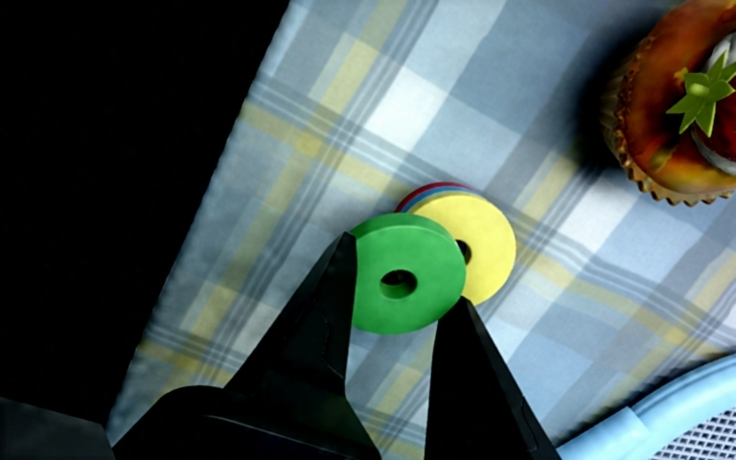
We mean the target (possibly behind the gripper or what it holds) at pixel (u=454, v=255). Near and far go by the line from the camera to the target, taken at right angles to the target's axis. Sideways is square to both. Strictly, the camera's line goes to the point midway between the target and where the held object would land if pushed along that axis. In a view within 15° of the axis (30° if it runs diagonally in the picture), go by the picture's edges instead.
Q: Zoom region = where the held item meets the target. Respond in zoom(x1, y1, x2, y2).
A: zoom(100, 20, 540, 460)
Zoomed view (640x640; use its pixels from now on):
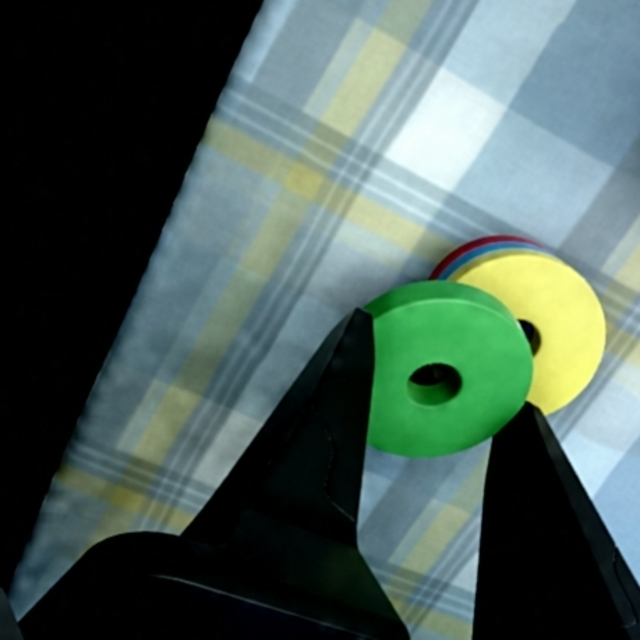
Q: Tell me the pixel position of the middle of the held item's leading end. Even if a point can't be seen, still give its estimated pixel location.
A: (428, 363)
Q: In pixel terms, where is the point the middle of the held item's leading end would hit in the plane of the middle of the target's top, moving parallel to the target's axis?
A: (424, 345)
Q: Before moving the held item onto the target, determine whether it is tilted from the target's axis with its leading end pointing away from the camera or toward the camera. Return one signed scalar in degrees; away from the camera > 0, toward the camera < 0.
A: -15
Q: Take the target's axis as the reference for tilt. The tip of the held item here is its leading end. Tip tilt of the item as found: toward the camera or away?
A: As found, the tip is tilted 15° toward the camera.
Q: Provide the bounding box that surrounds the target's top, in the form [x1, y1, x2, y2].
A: [426, 254, 606, 423]
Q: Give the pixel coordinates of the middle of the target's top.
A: (516, 342)
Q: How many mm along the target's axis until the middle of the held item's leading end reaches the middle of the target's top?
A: 11.5 mm
